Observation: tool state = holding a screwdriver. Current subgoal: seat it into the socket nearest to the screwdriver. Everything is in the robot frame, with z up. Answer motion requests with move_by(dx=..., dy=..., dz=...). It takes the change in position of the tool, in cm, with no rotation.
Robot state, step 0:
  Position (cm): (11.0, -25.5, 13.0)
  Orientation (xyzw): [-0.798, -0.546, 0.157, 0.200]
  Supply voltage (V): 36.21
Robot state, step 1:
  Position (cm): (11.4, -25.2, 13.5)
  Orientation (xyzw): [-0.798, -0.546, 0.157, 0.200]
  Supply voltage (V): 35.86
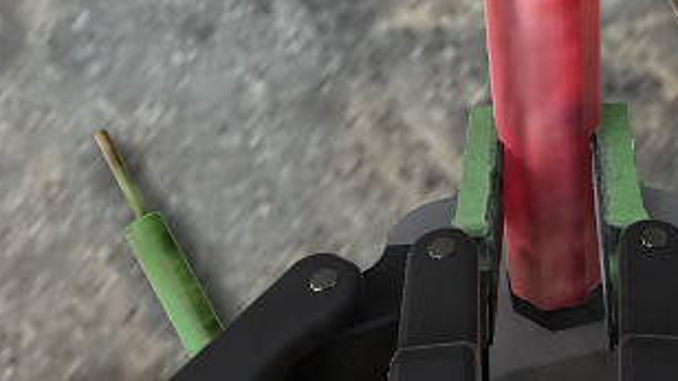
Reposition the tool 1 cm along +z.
move_by(dx=0.0, dy=0.0, dz=1.0)

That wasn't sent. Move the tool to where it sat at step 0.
move_by(dx=-0.4, dy=-0.3, dz=-0.5)
